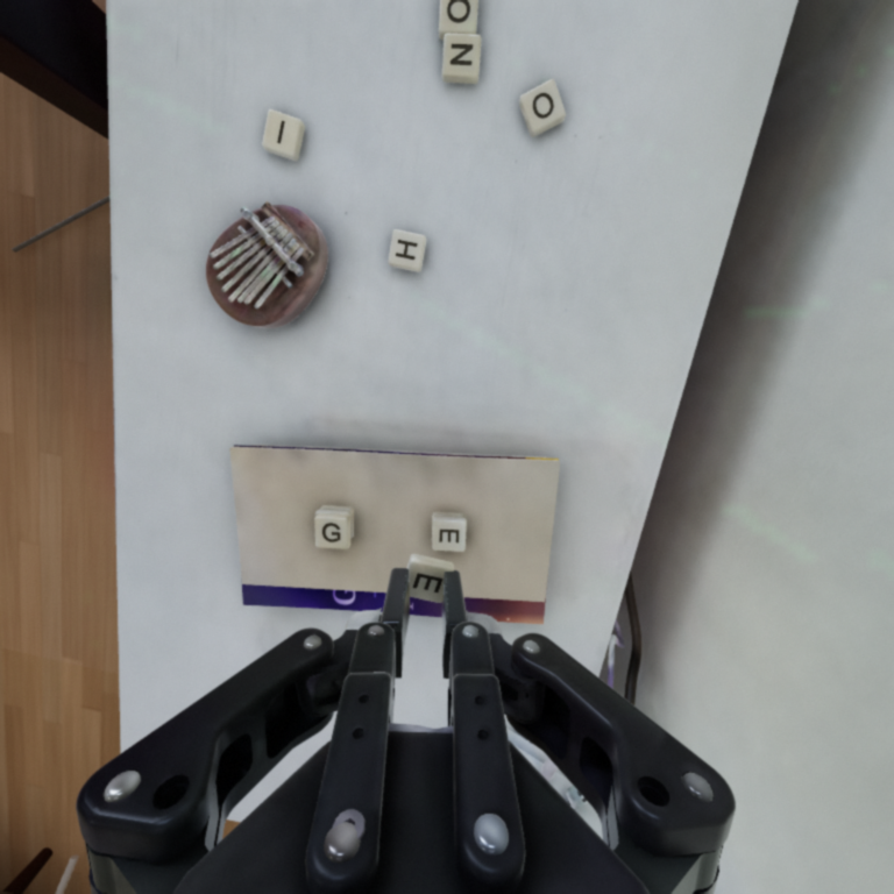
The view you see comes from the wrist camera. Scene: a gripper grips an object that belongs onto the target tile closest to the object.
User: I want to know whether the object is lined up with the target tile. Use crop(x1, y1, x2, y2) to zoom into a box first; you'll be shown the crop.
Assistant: crop(380, 460, 540, 620)
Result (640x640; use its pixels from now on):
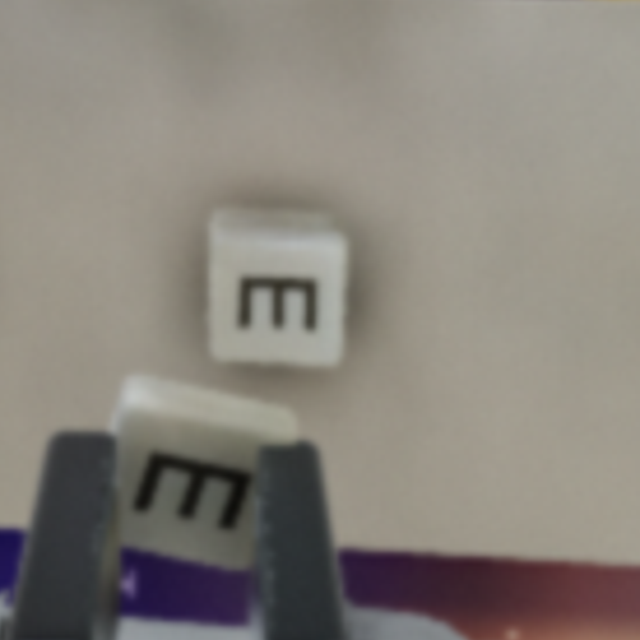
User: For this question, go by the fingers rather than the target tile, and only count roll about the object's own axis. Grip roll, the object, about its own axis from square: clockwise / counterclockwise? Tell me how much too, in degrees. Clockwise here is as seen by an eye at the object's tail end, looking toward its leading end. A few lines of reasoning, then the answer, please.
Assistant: Across its leading end, its midline runs from (104, 440) to (274, 478)
Square in the fingers, that would run from (101, 456) to (278, 461)
So it's rolled about 13° clockwise
Final answer: Clockwise, 13 deg
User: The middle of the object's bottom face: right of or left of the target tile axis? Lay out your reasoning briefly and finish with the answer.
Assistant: Leading end at (190, 459), target tile at (277, 303)
Gap along the axis ≈ 53.9 mm
Pushed straight on, it lands at (227, 259)
Its miss has a component of 55.3 px left
Scale that way ≈ 7.0 px/mm
Offset = 55.3 / 7.0 = 7.9 mm
Final answer: Left
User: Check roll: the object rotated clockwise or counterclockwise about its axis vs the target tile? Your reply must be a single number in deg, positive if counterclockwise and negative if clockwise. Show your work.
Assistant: Across its leading end, its midline runs from (104, 440) to (274, 478)
Matched to the target tile, that would run from (101, 458) to (278, 460)
So it's rolled about 15° clockwise
Final answer: -15
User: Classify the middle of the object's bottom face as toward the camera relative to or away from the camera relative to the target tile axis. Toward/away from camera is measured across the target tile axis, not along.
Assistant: Toward
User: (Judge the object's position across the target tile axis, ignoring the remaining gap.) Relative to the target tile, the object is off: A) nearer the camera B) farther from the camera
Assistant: A
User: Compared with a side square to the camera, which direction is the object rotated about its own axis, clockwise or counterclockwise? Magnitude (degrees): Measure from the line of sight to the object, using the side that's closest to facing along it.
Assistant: Clockwise, 14 deg
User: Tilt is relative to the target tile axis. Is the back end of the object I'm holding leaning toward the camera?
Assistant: No.
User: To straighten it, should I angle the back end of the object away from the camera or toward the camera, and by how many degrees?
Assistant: Toward the camera, 9 degrees
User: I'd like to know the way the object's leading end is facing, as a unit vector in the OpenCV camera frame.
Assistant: [-0.02, -0.38, 0.93]
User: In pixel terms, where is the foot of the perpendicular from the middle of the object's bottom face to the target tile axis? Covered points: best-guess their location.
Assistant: (254, 515)
